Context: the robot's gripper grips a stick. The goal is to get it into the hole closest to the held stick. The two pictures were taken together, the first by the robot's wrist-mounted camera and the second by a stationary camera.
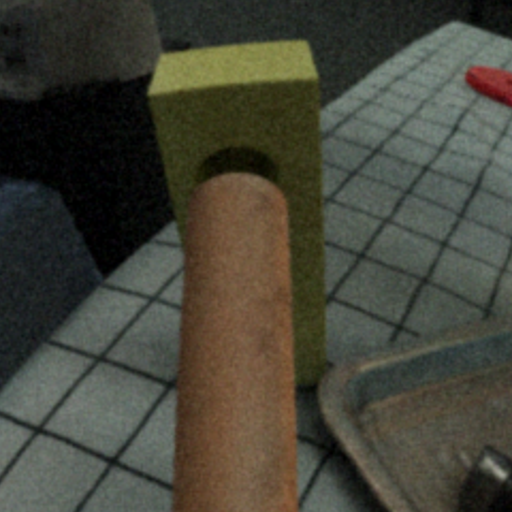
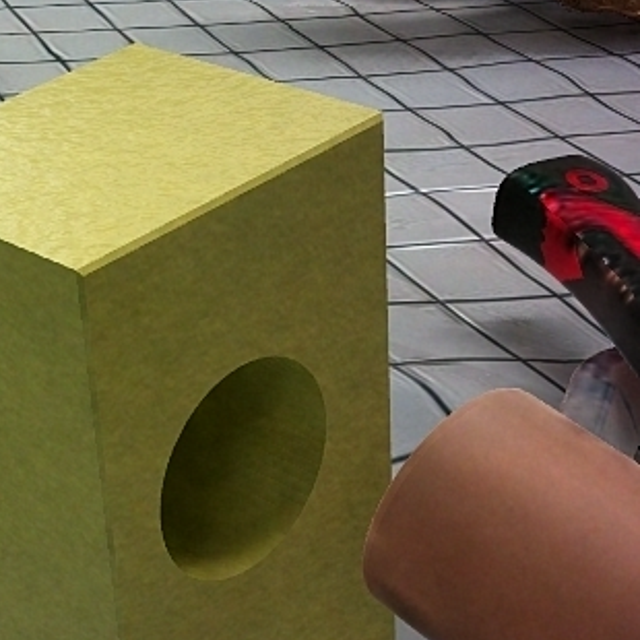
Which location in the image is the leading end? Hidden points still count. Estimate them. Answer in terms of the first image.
[237, 205]
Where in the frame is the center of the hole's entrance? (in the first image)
[237, 184]
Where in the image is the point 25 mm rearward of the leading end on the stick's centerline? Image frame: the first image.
[236, 269]
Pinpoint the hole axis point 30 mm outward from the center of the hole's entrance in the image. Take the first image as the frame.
[237, 232]
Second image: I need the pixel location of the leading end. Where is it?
[444, 491]
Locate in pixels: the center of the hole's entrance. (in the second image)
[246, 469]
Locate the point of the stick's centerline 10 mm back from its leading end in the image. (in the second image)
[517, 543]
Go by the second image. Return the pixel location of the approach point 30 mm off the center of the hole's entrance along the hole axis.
[446, 566]
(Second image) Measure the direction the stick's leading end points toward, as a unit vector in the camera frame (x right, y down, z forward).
[-0.62, -0.51, 0.59]
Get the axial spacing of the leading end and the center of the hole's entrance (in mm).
28.9 mm
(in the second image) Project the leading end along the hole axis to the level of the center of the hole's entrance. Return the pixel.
[247, 403]
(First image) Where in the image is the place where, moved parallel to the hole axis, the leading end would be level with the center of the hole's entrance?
[237, 161]
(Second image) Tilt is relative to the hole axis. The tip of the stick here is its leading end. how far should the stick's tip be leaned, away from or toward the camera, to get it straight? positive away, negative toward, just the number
+7°
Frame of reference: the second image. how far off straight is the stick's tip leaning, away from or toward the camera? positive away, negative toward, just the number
-7°
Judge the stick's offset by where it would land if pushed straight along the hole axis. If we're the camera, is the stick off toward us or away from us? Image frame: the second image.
toward us
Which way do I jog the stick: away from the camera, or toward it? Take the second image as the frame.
away
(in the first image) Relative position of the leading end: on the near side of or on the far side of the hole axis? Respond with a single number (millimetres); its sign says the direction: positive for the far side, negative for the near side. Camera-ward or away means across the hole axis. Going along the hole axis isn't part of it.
-9.0
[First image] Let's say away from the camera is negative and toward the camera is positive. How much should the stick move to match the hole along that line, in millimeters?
-9.0 mm
